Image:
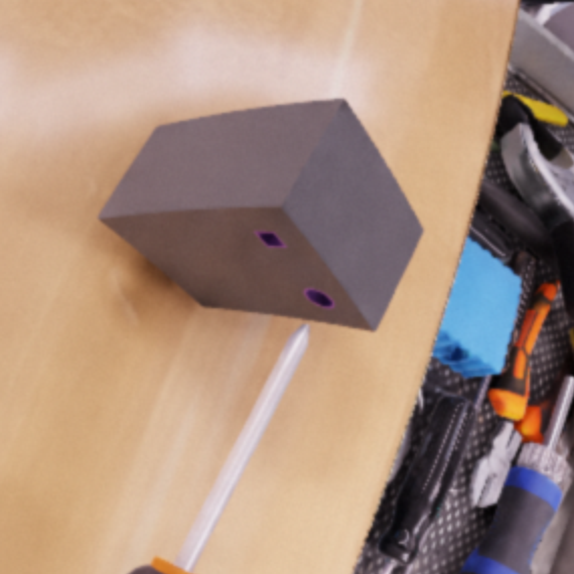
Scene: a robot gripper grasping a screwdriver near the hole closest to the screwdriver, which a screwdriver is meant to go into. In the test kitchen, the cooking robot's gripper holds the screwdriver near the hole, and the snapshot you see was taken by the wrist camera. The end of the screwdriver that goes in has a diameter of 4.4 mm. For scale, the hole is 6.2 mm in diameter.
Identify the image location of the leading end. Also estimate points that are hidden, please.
(306, 325)
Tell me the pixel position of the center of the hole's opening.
(319, 298)
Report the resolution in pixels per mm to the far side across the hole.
1.9
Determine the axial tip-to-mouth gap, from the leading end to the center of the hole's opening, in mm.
6.7
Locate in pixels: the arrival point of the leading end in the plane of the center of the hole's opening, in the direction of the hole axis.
(318, 301)
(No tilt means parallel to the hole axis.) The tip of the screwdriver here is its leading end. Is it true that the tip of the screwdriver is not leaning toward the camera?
No
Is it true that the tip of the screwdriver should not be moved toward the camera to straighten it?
Yes
